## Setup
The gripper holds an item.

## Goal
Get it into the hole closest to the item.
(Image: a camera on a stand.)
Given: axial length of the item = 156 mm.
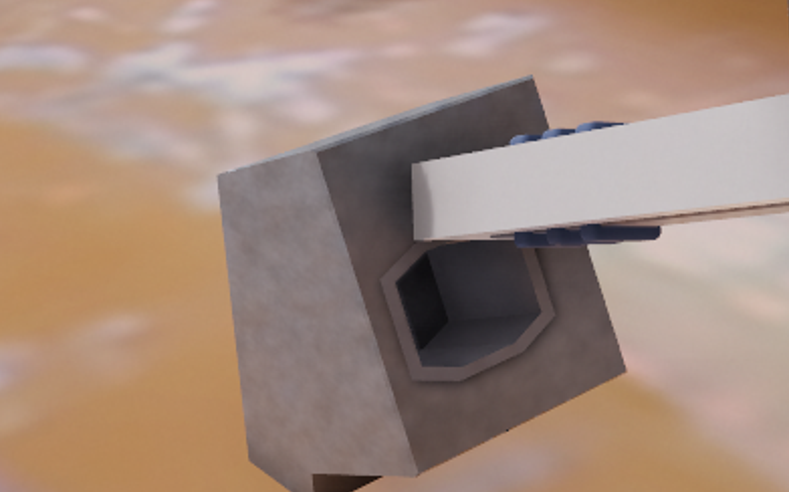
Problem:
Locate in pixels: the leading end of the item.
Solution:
(473, 202)
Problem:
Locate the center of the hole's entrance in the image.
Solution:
(470, 297)
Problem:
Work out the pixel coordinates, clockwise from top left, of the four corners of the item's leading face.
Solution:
(411, 164), (530, 166), (533, 239), (413, 240)
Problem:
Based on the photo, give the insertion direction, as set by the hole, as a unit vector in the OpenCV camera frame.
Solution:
[-0.56, 0.18, 0.81]
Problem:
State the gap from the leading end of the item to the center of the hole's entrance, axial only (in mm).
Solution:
1.1 mm
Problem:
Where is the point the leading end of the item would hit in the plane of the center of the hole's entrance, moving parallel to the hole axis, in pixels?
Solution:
(468, 203)
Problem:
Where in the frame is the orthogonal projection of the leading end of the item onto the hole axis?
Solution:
(475, 297)
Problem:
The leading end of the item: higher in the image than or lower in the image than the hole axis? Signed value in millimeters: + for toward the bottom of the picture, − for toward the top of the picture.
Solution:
-12.5
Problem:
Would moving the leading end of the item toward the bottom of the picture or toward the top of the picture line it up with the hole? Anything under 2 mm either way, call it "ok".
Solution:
Down
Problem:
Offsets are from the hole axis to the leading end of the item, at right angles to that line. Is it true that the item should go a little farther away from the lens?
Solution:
No
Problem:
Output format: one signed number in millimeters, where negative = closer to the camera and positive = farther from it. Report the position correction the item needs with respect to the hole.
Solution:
-2.1
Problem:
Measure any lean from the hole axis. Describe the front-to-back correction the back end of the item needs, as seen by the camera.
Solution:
Leaning away from the camera
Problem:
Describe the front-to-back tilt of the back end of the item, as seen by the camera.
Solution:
Leaning toward the camera
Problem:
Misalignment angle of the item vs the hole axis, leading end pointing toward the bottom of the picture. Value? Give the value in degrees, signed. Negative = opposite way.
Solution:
-2
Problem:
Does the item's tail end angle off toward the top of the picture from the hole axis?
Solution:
No
